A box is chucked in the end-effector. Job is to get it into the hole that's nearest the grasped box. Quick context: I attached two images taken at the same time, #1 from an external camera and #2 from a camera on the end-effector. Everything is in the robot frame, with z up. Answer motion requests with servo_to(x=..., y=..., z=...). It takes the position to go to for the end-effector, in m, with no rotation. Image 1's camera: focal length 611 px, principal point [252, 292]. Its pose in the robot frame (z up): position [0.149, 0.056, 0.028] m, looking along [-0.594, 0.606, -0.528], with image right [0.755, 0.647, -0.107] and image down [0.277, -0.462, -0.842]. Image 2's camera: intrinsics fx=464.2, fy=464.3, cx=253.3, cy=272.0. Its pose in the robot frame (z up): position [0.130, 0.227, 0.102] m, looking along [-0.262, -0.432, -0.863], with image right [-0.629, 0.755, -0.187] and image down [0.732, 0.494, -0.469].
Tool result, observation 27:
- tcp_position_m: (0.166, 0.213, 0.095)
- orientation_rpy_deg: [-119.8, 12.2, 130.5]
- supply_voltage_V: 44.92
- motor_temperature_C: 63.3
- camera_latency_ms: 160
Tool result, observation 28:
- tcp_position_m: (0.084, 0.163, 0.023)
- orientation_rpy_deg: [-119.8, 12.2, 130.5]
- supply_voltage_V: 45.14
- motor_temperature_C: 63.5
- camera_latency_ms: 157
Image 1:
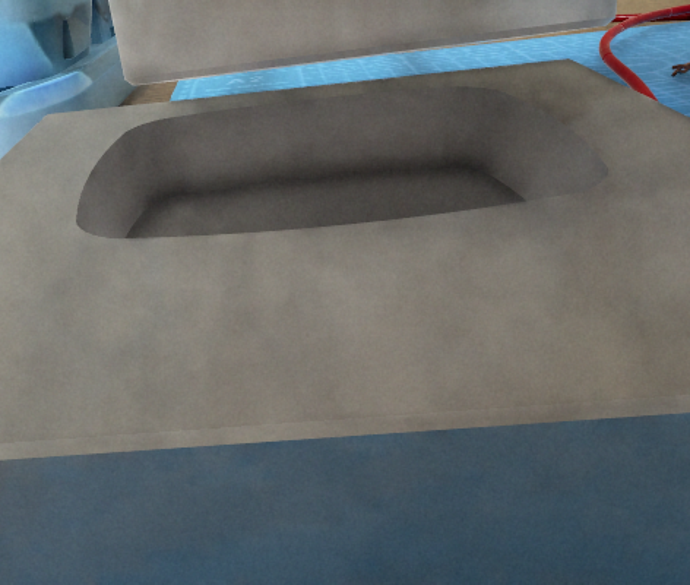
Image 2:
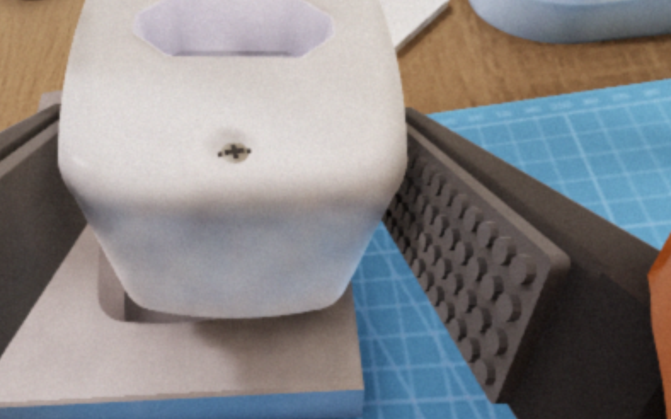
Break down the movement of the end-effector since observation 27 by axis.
(-0.082, -0.050, -0.072)
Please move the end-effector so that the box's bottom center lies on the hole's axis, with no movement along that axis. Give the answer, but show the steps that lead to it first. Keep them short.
Now at (0.084, 0.163, 0.023)
Move by (0.004, -0.015, 0.000)
x: 0.084 + 0.004 = 0.088
y: 0.163 - 0.015 = 0.148
z: 0.023 + 0.000 = 0.023
Final answer: servo_to(x=0.088, y=0.148, z=0.023)
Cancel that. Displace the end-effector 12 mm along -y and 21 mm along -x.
servo_to(x=0.063, y=0.151, z=0.023)
